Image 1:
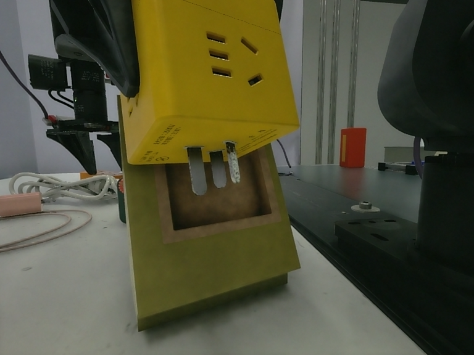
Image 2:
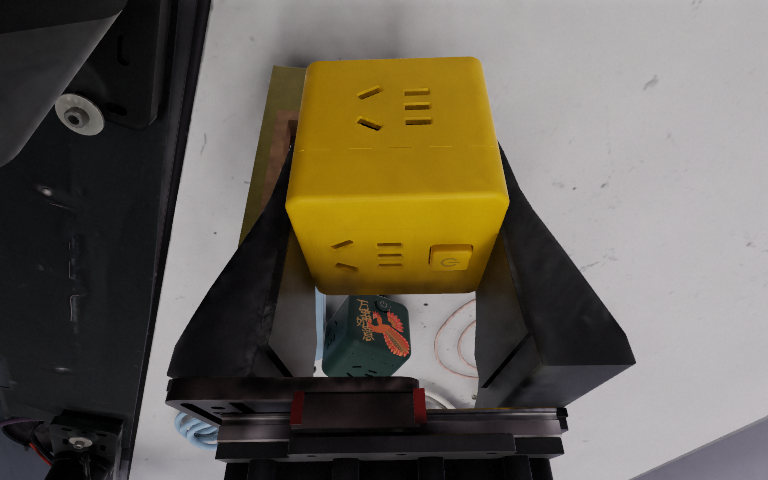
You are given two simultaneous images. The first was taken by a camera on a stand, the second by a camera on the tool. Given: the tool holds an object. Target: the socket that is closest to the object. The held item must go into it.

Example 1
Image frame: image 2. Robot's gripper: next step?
Tilt the object's tail end 8° right and 6° to the near side, pivoting on its leading end. Shift the object 2.42 cm left and 3.15 cm to the far side. Then guide it straight in.
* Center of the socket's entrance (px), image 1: (218, 171)
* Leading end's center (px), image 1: (178, 112)
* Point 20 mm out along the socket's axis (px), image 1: (230, 160)
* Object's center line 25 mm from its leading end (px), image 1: (195, 91)
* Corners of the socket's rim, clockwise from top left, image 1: (159, 125), (252, 127), (272, 213), (173, 230)
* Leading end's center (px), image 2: (396, 231)
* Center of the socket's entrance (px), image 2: (347, 175)
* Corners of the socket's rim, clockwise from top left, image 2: (288, 119), (413, 130), (414, 238), (270, 229)
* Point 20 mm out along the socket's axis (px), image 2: (348, 148)
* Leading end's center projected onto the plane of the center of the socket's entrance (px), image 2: (393, 242)
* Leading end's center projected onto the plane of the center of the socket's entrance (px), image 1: (174, 121)
